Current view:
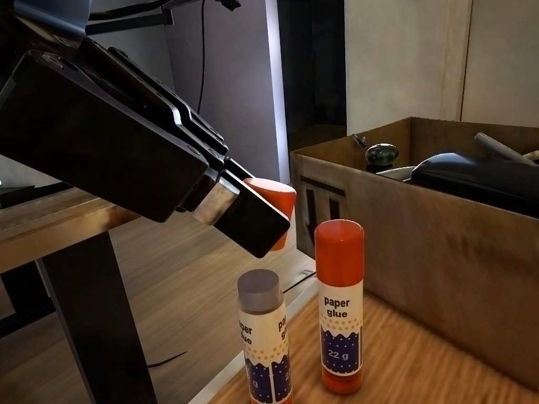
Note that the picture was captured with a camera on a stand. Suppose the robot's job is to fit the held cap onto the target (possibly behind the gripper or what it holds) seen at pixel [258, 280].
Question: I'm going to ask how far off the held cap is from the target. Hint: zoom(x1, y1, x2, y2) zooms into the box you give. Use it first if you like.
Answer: zoom(180, 170, 360, 350)
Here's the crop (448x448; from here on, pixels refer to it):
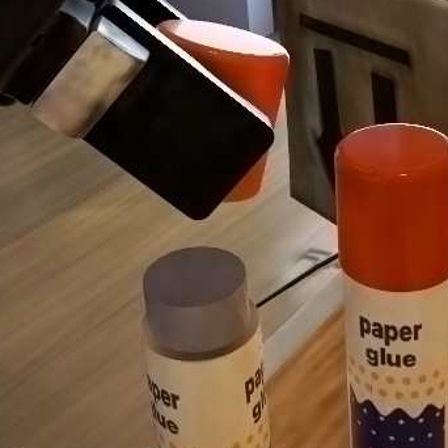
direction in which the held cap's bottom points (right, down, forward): [-0.21, 0.94, 0.26]
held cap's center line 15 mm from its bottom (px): (209, 102)
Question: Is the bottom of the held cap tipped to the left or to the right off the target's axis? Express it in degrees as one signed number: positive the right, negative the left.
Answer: -18.0
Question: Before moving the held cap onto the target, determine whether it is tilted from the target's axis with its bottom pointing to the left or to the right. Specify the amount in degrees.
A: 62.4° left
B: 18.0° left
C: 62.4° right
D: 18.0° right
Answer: B
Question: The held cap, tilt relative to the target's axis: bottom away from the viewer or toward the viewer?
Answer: toward
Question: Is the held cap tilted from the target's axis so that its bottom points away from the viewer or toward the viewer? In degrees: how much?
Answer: toward, 5.4°
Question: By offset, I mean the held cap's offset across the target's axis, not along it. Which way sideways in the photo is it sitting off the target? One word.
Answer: right
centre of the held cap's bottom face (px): (192, 174)
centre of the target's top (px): (194, 275)
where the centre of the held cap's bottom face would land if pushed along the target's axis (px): (204, 276)
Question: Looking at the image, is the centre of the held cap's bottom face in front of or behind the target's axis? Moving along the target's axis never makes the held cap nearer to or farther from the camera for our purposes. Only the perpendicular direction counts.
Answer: in front
